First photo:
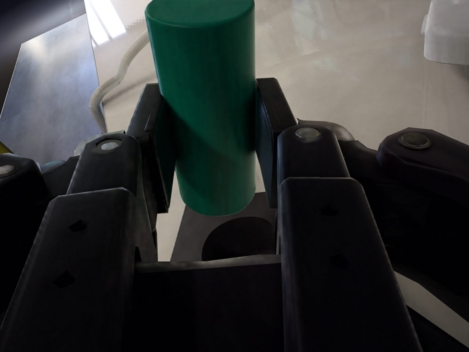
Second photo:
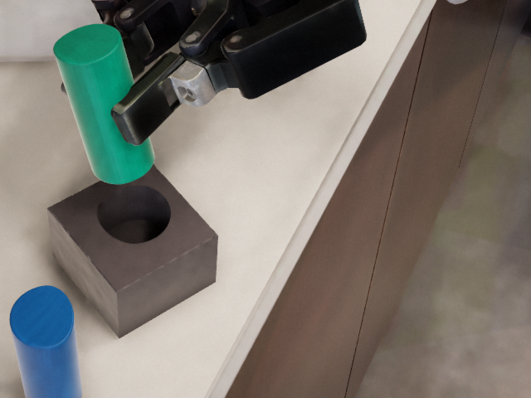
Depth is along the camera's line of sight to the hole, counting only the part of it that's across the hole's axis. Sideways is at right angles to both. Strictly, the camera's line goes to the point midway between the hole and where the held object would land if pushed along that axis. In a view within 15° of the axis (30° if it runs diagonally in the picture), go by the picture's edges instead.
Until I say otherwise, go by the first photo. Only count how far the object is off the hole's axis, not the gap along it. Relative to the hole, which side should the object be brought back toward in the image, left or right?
Left
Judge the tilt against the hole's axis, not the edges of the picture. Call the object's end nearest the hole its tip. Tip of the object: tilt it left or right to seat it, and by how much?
Right by 15.3°
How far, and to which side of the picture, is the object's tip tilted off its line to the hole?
15.3° to the left
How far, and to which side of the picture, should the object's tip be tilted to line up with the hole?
15.3° to the right
